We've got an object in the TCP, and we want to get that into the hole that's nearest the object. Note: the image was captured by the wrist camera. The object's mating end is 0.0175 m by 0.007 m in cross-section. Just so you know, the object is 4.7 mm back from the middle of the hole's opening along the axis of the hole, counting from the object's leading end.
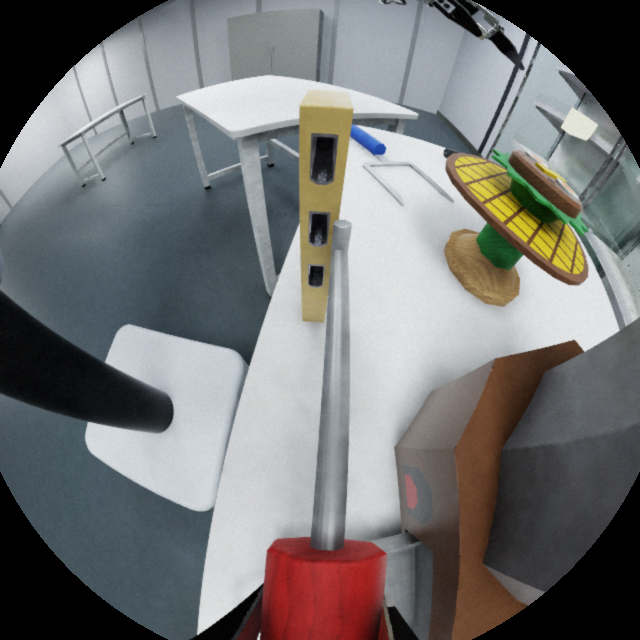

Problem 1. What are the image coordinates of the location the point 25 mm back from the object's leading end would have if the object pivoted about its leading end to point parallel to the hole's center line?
(340, 285)
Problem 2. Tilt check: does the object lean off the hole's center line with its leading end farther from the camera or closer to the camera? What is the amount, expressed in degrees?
12° farther
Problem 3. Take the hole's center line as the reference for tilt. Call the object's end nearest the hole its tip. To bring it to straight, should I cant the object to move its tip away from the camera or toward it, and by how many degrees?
Tip toward the camera, 12°
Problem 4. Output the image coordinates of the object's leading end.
(340, 237)
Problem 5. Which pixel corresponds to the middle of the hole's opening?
(318, 230)
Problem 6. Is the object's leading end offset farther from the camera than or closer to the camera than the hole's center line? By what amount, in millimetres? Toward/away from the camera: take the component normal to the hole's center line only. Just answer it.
0.6 mm closer
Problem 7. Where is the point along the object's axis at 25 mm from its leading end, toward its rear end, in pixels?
(340, 274)
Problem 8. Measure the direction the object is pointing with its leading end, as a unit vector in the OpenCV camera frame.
[0.07, -0.77, 0.64]
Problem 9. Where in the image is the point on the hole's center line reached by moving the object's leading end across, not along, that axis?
(318, 237)
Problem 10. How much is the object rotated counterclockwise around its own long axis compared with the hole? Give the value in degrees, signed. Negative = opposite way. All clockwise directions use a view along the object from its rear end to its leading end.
1
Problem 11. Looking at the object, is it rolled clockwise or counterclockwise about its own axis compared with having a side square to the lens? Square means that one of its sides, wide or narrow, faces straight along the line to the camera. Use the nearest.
Clockwise
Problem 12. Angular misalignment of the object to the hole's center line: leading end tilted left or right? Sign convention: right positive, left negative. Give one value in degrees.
1
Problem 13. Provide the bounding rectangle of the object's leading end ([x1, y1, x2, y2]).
[331, 218, 349, 254]
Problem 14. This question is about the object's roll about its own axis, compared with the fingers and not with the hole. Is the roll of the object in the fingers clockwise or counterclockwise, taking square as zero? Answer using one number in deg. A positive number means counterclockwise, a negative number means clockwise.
-7
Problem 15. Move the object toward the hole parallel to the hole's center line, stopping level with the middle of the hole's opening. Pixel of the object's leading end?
(340, 230)
